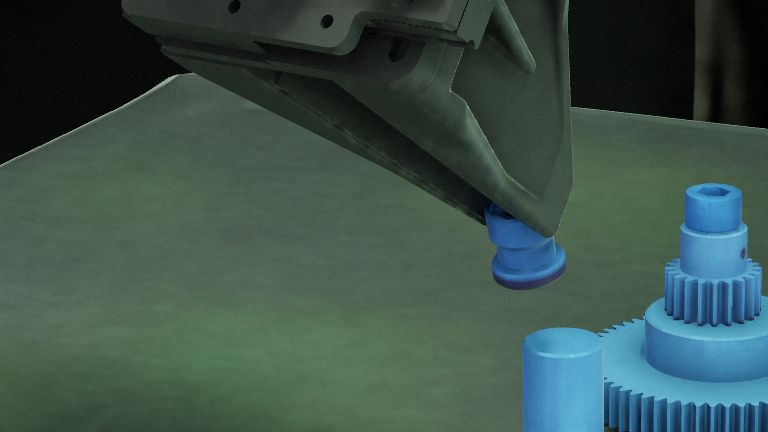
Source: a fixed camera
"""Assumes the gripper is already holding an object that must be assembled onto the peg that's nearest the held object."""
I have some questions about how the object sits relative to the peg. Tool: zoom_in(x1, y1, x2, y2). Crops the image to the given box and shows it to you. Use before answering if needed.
zoom_in(400, 180, 640, 420)
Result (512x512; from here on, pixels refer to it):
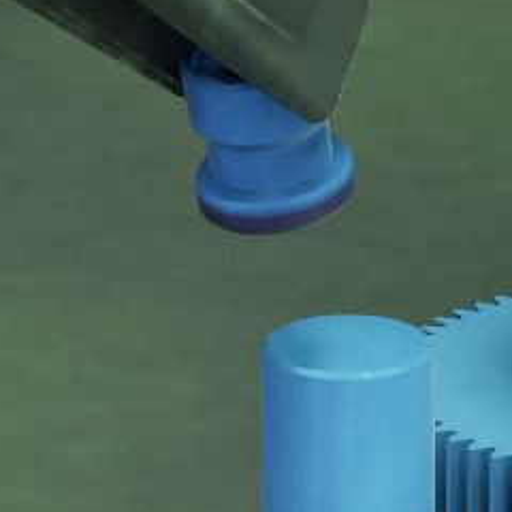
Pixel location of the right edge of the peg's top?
(436, 343)
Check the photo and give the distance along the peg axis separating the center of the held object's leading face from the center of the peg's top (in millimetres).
16.4
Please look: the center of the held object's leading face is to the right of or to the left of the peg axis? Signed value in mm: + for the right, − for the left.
-6.3
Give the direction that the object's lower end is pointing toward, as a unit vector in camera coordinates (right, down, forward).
[0.18, 0.87, 0.46]
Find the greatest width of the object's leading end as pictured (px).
160
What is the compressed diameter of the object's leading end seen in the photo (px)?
77
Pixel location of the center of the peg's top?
(348, 343)
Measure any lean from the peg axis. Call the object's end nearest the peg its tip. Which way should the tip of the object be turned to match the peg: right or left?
Left
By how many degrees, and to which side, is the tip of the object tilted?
8.4° to the right
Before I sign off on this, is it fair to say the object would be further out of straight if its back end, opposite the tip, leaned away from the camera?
No
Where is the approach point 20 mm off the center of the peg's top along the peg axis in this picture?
(347, 136)
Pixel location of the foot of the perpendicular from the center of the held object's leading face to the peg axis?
(347, 174)
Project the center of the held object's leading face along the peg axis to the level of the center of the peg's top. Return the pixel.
(279, 366)
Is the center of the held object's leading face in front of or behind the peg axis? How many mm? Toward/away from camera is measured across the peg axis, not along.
6.0 mm in front
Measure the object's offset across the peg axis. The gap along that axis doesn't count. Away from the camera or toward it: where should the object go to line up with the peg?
Away from it
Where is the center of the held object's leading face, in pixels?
(278, 196)
